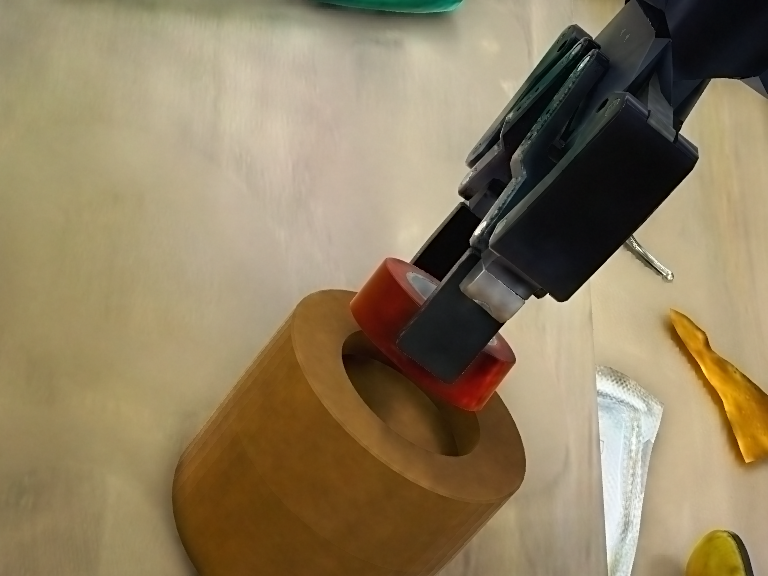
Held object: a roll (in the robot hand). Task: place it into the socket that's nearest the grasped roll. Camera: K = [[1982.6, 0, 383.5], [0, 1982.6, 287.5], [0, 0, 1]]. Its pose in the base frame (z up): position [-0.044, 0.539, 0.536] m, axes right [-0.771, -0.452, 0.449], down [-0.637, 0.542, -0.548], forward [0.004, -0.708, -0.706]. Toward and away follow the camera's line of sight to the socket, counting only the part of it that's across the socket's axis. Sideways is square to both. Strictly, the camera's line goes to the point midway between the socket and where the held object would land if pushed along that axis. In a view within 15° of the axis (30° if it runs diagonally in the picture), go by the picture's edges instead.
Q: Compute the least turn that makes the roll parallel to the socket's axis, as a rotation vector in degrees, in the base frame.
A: [-15, -1, 0]
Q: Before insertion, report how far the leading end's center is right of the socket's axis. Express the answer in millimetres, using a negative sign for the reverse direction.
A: -6.5
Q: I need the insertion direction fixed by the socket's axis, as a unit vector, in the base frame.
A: [0.00, 0.32, -0.95]
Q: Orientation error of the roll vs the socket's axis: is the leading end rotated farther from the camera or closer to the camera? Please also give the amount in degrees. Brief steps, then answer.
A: If it were straight, the roll would be seen about 63° from end-on
It's seen about 78° from end-on
Its rear end leans 78 - 63 = 15° farther from the camera, so its leading end points closer to the camera
Answer: 15° closer
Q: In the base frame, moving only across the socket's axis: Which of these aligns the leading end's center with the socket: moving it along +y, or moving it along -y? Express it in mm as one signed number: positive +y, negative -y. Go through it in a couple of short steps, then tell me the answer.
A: Move right ≈ 6.5 mm, along [-1.00, 0.04, 0.01]
Move farther from the camera ≈ 0.2 mm, along [-0.04, -0.95, -0.32]
y: 6.5 × 0.04 + 0.2 × -0.95 = 0.1 mm
Answer: 0.1
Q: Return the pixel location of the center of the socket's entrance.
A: (412, 391)
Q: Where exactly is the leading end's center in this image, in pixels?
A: (414, 356)
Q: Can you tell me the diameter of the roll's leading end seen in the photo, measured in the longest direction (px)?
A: 168
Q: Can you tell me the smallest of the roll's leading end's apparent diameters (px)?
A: 36
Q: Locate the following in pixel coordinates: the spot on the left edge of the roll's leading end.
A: (349, 302)
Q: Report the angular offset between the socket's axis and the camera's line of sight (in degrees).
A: 62
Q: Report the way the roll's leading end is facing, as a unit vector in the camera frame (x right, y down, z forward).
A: [-0.62, 0.76, 0.20]
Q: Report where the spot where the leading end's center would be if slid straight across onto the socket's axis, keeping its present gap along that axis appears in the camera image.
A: (430, 369)
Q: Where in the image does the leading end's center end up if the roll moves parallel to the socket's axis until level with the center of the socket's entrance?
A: (396, 378)
